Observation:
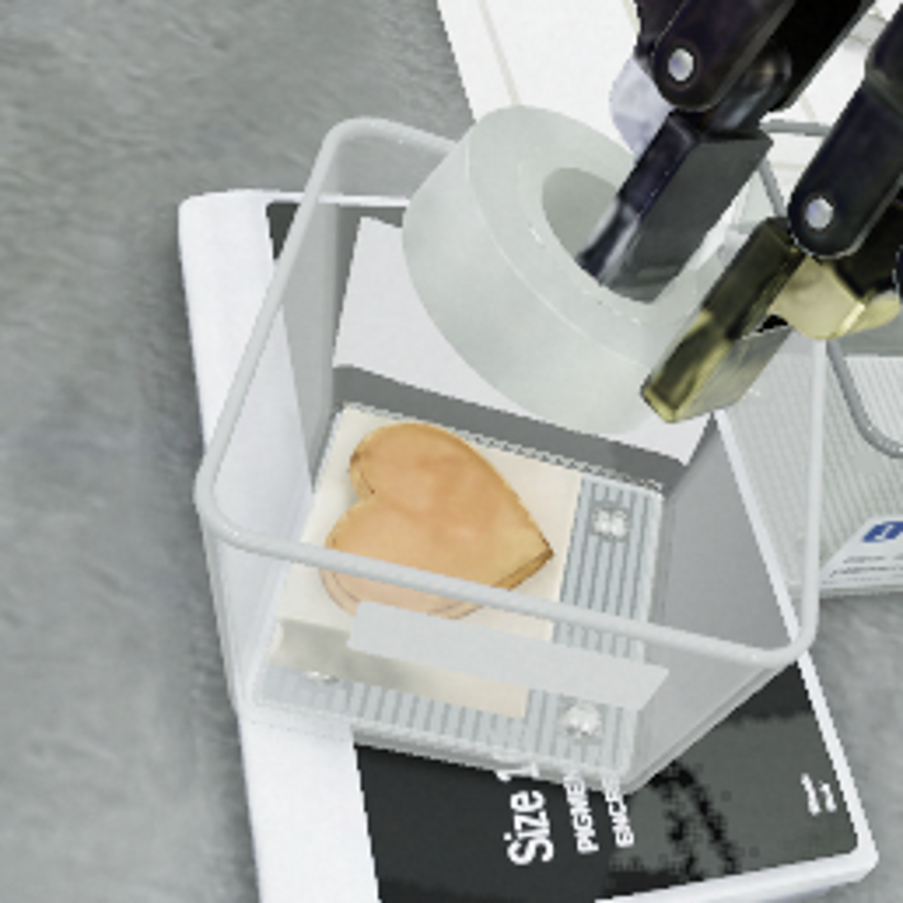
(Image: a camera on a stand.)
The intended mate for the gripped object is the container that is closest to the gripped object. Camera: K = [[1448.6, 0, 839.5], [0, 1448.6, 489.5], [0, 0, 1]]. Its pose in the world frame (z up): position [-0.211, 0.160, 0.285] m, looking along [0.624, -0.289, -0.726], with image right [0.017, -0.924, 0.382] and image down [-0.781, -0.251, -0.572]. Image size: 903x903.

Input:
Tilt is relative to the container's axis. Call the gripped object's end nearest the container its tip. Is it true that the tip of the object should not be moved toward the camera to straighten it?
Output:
Yes
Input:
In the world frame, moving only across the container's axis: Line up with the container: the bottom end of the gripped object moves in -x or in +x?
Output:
-x
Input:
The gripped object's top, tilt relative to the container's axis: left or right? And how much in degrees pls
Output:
20 degrees right
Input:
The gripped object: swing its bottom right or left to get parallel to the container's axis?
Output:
Right
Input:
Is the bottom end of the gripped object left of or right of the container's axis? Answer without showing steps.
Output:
Left
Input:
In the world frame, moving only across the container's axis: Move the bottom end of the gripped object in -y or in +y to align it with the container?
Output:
-y
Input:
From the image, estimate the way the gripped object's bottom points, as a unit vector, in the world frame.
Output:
[-0.11, 0.36, -0.93]
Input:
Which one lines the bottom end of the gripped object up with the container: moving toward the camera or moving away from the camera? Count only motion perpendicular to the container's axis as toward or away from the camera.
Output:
Toward
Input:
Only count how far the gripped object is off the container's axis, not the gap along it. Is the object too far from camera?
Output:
Yes
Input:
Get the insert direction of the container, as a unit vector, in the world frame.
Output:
[0.00, 0.00, -1.00]
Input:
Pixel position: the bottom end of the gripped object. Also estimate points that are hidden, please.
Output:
x=543, y=303
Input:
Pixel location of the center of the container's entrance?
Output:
x=562, y=369
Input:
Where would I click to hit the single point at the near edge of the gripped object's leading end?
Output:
x=513, y=404
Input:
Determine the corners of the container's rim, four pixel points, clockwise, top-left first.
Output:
x=346, y=112, x=820, y=263, x=806, y=659, x=197, y=517
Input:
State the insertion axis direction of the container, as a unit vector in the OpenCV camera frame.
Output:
[-0.38, 0.57, 0.73]
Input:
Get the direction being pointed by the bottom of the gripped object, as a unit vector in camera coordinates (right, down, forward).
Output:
[-0.69, 0.52, 0.50]
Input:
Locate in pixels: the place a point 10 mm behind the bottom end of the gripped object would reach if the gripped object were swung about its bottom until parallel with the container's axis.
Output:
x=557, y=262
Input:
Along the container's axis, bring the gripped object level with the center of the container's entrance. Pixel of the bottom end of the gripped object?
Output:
x=527, y=347
